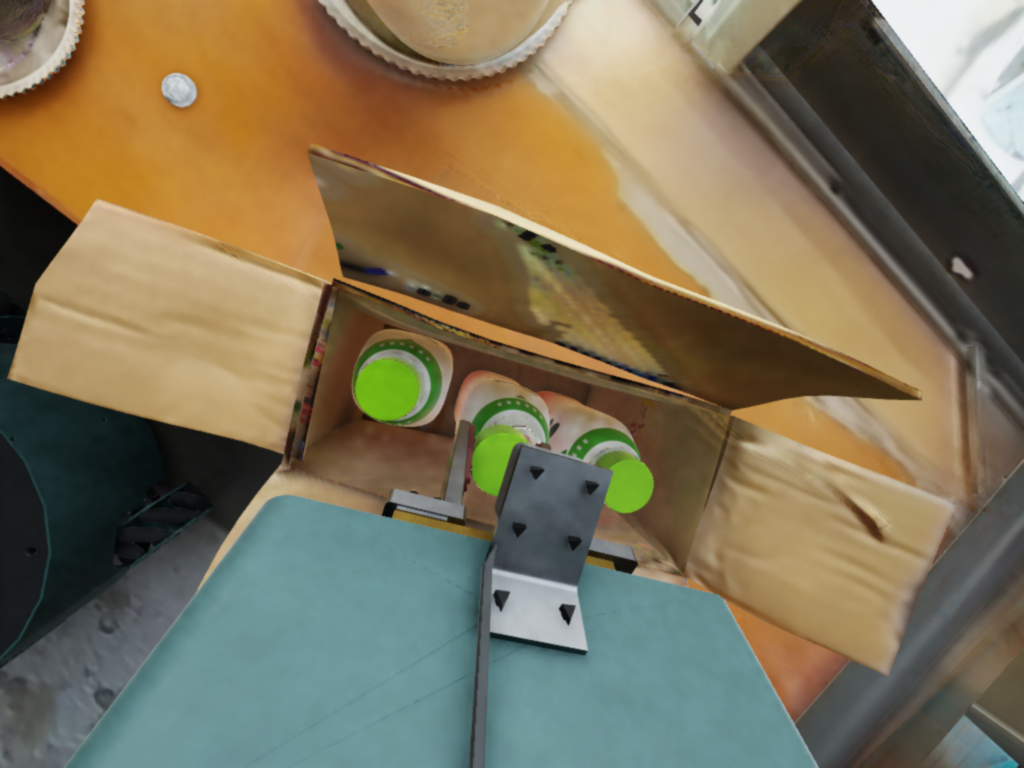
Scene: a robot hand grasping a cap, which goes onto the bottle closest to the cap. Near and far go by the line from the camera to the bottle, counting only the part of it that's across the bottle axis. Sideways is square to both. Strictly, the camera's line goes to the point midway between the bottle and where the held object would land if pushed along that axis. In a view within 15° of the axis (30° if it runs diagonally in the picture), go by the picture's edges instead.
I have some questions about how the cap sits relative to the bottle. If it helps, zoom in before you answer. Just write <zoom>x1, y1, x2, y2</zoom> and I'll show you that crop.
<zoom>400, 340, 580, 520</zoom>
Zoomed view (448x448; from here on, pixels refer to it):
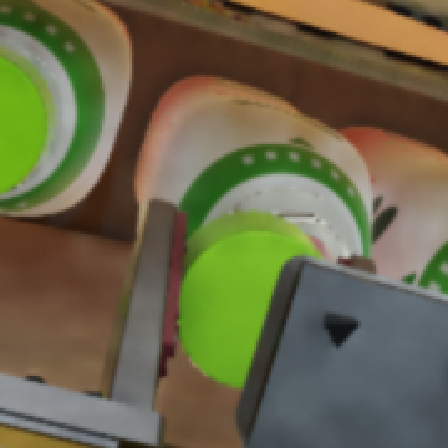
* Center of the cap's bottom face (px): (247, 287)
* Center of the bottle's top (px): (294, 281)
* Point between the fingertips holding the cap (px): (250, 265)
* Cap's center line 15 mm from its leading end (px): (256, 309)
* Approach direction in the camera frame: [-0.14, -0.10, 0.99]
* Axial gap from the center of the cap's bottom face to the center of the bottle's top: 9.9 mm
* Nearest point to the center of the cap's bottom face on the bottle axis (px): (301, 294)
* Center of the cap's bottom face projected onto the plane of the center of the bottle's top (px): (242, 275)

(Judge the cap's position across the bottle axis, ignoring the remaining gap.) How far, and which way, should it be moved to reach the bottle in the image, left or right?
9.0 mm right

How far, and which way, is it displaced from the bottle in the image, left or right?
9.0 mm left

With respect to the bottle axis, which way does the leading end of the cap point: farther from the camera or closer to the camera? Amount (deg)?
0 degrees

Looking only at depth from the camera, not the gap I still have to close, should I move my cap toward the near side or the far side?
Toward the far side.

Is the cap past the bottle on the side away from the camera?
No
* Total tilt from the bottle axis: 0 degrees
